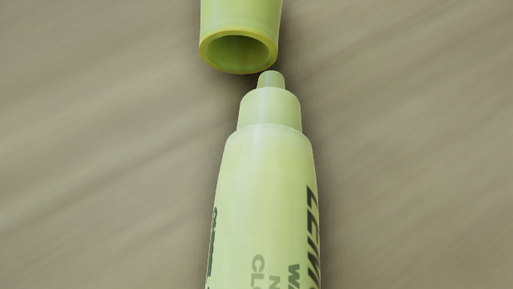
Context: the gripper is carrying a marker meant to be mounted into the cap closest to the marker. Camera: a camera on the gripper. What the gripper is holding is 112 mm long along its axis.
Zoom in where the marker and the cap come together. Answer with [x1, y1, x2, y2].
[140, 0, 390, 250]
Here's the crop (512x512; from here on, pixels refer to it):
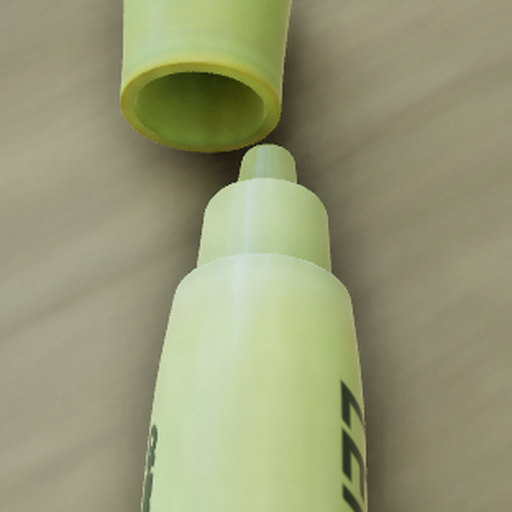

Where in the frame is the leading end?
[269, 146]

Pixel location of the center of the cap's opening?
[200, 111]

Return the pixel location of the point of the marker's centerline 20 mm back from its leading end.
[262, 313]

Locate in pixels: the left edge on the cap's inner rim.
[134, 107]

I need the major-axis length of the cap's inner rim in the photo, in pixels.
132

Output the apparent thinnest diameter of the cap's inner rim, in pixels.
74

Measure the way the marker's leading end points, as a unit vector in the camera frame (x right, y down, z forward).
[0.05, -0.82, 0.57]

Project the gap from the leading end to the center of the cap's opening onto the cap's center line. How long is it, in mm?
1.4 mm

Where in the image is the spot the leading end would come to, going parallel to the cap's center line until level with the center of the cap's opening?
[269, 134]

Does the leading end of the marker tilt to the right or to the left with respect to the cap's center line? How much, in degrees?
1 degree right

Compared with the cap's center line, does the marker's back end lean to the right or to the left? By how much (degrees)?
1 degree left

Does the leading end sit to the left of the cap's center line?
no

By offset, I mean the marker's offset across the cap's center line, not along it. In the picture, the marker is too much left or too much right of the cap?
Too much right

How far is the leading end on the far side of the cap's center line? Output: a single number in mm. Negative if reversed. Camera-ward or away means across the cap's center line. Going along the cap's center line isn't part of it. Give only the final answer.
3.6

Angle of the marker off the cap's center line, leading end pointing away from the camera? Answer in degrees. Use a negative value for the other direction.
11

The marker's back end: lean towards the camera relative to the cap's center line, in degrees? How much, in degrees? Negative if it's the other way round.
11
